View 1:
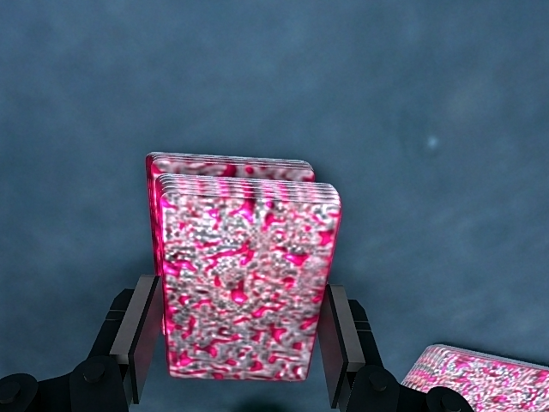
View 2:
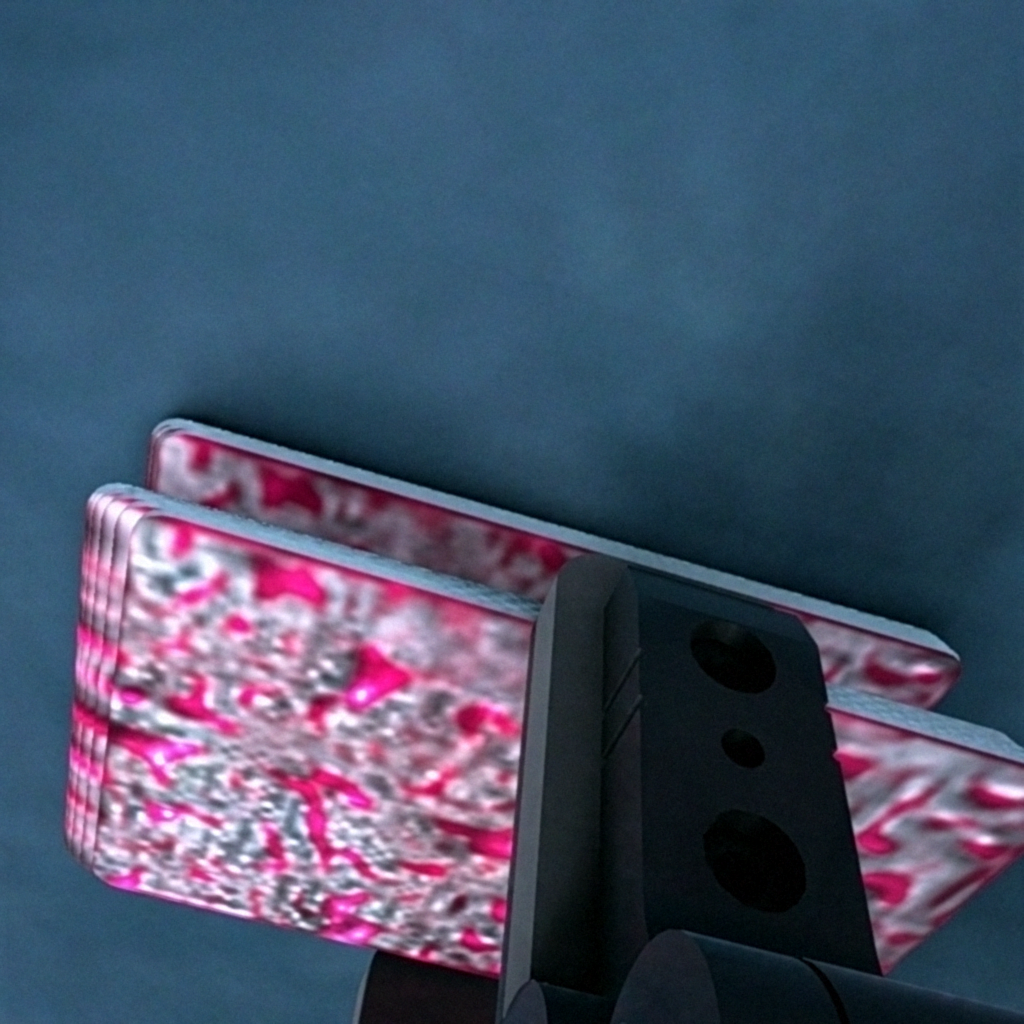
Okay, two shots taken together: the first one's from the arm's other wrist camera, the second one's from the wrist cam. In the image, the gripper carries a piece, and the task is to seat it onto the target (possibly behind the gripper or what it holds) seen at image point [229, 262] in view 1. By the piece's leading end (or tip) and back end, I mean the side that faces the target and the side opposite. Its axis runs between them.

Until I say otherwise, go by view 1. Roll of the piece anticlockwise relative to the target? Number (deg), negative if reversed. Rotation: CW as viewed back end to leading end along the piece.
0
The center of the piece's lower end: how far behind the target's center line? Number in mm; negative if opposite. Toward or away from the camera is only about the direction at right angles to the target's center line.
-1
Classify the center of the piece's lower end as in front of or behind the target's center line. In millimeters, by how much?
1 mm in front
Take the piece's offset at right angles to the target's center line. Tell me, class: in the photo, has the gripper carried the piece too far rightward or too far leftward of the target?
It has carried it too far rightward.
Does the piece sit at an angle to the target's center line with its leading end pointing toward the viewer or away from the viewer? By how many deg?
0°
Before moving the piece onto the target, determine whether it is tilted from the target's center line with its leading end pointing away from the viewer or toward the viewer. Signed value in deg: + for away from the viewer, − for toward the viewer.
0
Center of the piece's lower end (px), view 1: (241, 284)
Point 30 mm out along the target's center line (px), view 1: (225, 316)
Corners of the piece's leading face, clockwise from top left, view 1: (154, 172), (338, 184), (305, 365), (167, 362)
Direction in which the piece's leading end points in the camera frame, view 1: [-0.04, -0.48, 0.87]
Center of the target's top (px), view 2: (502, 723)
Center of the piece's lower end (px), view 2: (495, 797)
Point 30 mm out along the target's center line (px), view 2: (476, 964)
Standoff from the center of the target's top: 14 mm
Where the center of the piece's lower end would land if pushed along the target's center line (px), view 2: (506, 693)
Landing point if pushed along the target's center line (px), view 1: (242, 261)
